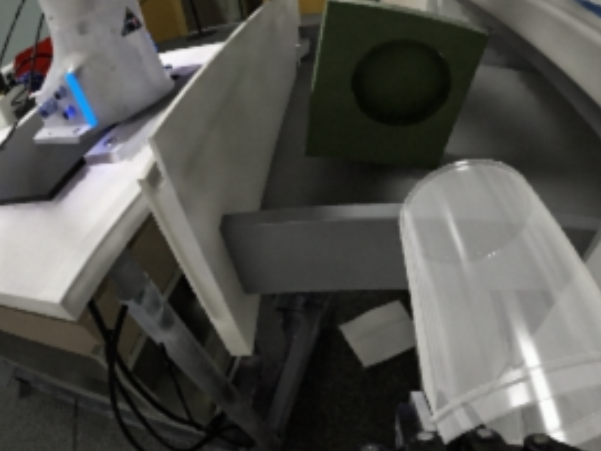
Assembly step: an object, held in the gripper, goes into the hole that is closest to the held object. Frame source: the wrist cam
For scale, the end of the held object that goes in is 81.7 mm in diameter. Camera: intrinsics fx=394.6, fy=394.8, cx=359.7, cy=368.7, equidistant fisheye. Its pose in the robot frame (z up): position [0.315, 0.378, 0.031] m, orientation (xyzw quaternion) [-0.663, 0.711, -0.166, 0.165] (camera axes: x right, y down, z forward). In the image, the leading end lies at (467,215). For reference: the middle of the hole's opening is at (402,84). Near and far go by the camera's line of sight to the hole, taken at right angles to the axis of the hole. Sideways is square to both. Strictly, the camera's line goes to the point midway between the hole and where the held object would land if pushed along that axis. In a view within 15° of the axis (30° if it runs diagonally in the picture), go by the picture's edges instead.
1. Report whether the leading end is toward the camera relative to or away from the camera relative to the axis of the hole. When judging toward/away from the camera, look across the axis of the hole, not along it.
away
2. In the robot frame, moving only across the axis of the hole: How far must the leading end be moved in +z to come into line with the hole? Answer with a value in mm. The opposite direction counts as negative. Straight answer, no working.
15.0
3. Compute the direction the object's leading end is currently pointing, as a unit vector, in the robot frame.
[1.00, 0.04, -0.01]
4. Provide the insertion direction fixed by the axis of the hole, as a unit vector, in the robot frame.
[1.00, 0.04, 0.00]
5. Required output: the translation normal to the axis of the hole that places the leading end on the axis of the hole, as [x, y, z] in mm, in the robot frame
[-0.4, 8.9, 15.0]
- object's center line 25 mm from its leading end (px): (480,245)
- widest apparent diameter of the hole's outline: 101 px
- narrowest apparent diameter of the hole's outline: 86 px
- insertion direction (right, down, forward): [-0.11, -0.88, 0.45]
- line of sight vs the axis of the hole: 24 deg
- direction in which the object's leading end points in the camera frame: [-0.11, -0.88, 0.46]
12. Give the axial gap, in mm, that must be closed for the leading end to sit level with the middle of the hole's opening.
Hard to tell at this size: probably 131 to 167 mm. A closer look would settle it.
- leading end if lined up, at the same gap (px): (456,194)
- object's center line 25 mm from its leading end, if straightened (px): (479,245)
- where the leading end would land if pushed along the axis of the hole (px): (411,99)
